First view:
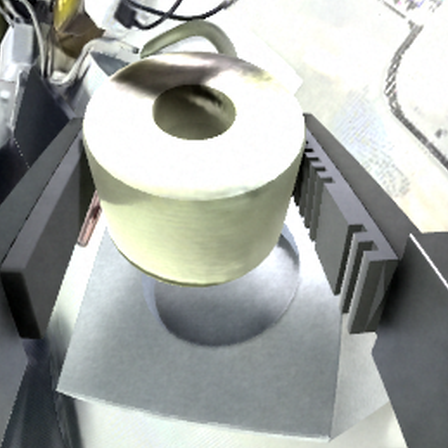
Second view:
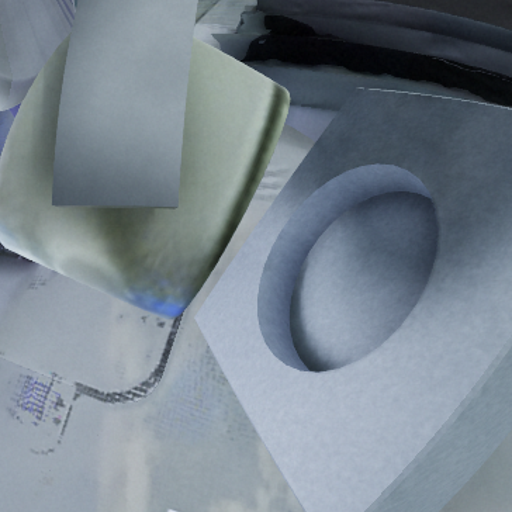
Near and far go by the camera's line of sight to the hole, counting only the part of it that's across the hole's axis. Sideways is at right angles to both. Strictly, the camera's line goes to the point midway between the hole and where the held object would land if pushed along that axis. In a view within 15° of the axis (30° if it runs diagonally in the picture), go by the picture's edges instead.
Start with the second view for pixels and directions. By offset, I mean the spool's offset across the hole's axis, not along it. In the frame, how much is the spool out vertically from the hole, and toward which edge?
2.9 mm, toward the bottom edge
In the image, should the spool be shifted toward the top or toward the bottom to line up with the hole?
Toward the top
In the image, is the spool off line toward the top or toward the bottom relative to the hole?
Toward the bottom
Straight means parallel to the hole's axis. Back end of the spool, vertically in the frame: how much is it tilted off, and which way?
6°, down
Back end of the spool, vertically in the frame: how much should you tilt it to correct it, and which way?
6°, up
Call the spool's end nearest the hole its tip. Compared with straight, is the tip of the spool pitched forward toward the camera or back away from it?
The tip is pitched forward toward the camera.
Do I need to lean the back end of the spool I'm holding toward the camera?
Yes.
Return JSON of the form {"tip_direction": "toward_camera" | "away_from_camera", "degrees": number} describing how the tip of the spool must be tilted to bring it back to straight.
{"tip_direction": "away_from_camera", "degrees": 14}
